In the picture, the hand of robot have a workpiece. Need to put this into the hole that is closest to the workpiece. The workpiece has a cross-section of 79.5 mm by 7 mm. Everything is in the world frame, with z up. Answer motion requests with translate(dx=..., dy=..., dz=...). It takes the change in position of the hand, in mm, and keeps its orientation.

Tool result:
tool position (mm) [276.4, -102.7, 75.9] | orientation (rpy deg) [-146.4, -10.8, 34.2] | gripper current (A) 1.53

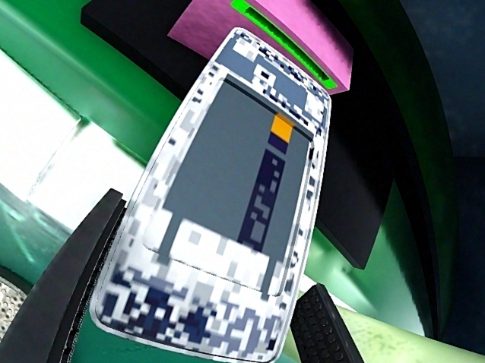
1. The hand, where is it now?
[276.4, -102.7, 75.9]
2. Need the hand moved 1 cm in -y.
translate(dx=0.0, dy=-10.0, dz=0.0)
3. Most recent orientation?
[-146.4, -10.8, 34.2]
